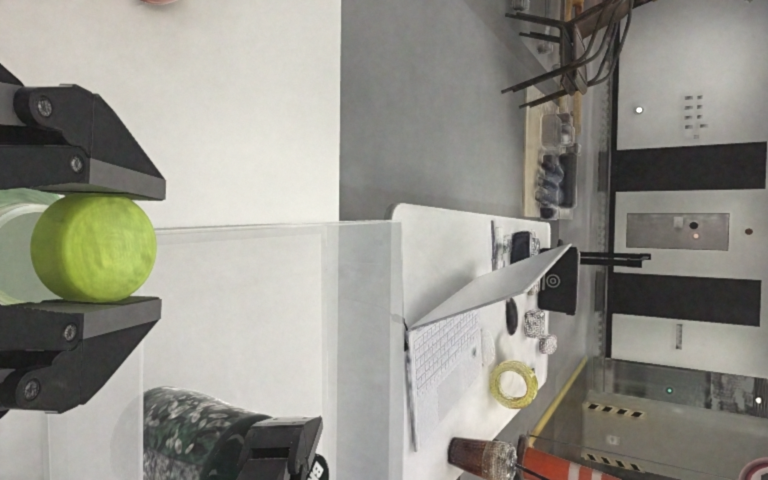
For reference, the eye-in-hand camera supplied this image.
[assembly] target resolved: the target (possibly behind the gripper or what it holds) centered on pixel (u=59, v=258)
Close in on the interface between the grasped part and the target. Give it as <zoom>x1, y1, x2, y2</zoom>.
<zoom>0, 140, 200, 340</zoom>
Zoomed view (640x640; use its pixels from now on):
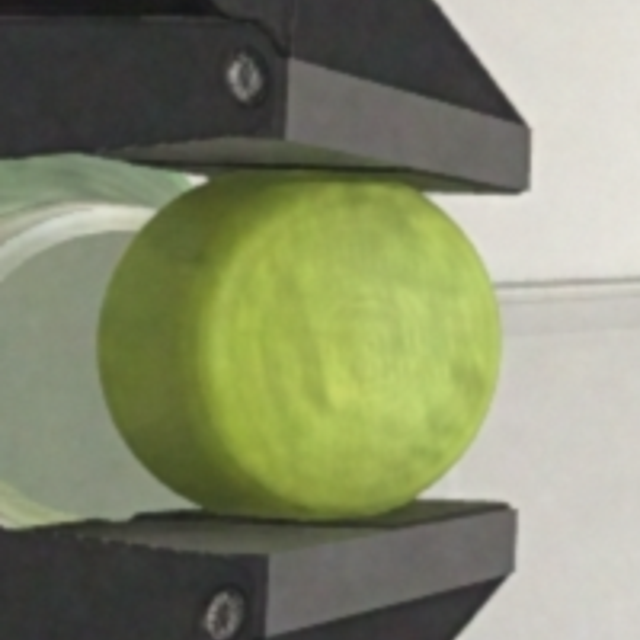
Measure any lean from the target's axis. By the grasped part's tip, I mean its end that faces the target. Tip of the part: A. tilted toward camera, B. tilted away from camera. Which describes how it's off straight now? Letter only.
A
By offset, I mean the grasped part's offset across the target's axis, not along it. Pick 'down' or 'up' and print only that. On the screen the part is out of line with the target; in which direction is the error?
up
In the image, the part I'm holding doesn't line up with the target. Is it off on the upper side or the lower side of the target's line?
upper
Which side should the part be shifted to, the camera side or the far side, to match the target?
The camera side, 4.9 mm.
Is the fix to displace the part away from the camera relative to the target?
No
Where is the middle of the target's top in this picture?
[189, 380]
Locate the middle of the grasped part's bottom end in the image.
[277, 343]
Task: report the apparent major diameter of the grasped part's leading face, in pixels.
351 px
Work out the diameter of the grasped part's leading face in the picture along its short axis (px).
333 px
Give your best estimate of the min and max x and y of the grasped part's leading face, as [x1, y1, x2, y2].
[95, 168, 427, 519]
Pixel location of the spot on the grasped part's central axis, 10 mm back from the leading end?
[355, 344]
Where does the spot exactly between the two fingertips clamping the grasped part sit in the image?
[386, 345]
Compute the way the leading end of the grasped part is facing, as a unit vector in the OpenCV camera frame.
[-0.91, 0.00, 0.41]
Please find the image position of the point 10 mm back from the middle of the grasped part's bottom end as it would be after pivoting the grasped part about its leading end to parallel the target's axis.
[345, 347]
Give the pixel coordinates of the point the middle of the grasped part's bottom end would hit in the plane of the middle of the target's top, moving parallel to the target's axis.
[251, 342]
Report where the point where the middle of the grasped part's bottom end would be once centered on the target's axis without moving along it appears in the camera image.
[215, 382]
